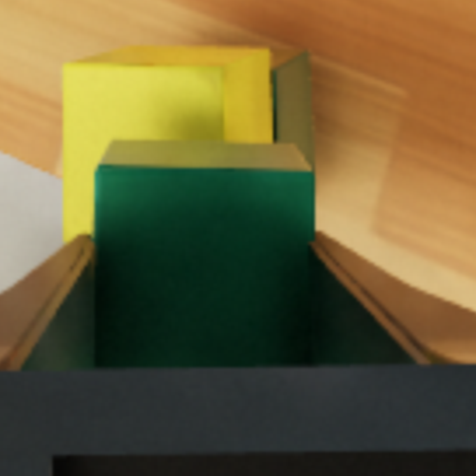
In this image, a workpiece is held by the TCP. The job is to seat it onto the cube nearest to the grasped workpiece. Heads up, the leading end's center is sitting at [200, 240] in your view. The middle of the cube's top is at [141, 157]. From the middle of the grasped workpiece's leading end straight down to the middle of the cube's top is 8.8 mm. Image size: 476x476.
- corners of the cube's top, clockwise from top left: [59, 62], [223, 65], [229, 259], [61, 246]
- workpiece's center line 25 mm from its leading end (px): [202, 281]
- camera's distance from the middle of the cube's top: 19.9 cm
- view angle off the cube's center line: 25°
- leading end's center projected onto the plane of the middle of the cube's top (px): [218, 225]
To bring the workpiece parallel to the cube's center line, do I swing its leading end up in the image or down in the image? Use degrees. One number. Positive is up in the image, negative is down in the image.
5
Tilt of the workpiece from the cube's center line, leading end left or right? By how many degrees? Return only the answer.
left, 20°
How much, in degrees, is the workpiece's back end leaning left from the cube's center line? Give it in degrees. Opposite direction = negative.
-20
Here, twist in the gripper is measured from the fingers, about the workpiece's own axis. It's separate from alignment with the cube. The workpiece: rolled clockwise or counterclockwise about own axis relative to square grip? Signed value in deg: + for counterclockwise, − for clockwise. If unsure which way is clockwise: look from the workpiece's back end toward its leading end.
-2
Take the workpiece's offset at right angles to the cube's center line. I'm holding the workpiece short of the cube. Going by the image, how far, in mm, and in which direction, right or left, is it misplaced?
13.5 mm, right
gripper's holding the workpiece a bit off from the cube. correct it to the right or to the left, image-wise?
to the left
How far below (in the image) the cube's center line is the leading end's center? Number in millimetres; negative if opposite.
9.4
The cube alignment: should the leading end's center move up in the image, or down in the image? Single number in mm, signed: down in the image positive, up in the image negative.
-9.4
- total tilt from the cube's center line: 20°
